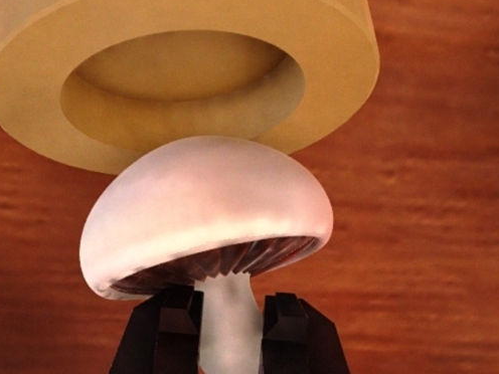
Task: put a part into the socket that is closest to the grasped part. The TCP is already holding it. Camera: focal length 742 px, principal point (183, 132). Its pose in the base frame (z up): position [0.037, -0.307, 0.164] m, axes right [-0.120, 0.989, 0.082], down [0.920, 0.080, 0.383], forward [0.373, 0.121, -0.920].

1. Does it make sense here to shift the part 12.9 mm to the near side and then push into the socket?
Not yet. Swing the part's rear end 9° left and 7° to the near side, pivoting on its leading end. Then make that move, and slide it straight in.
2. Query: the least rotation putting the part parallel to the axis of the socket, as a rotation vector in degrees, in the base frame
[8, -5, -6]
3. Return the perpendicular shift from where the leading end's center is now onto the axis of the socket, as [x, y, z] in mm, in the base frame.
[-9.7, -1.8, 8.3]
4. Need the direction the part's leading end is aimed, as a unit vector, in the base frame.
[-0.69, -0.25, -0.68]
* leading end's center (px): (183, 143)
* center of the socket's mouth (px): (183, 100)
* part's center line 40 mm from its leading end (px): (236, 361)
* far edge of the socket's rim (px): (187, 152)
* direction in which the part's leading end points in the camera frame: [-0.22, -0.91, 0.34]
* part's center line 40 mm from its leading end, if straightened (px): (200, 363)
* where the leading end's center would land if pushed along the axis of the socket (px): (183, 134)
